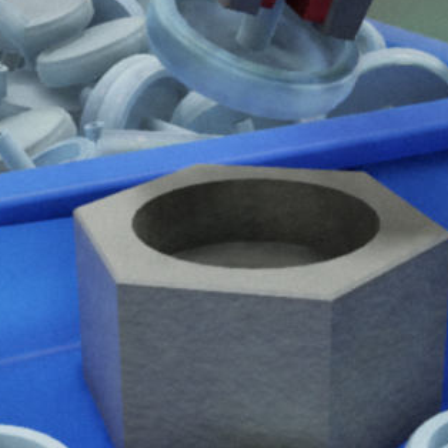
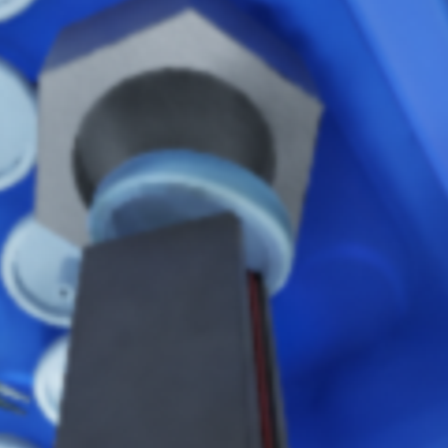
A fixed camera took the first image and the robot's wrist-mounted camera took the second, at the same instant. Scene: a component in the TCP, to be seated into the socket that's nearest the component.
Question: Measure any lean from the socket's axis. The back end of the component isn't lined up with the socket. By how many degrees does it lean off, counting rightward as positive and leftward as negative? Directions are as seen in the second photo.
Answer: -14°
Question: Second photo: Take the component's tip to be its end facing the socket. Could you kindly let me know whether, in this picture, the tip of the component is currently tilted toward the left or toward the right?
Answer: The tip is tilted toward the right.
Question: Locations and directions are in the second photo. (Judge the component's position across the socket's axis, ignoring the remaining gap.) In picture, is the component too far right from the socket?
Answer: Yes
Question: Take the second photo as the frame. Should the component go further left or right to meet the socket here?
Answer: left
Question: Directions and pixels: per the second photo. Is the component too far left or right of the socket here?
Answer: right
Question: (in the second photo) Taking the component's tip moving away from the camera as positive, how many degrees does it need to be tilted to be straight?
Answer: 21°
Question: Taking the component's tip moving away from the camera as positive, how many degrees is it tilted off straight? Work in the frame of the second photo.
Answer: -21°
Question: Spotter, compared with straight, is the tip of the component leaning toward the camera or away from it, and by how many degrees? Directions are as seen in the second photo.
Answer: Toward the camera, 21°
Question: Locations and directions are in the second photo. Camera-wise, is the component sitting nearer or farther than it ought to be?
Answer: nearer
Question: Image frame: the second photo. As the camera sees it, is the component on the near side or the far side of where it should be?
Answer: the near side
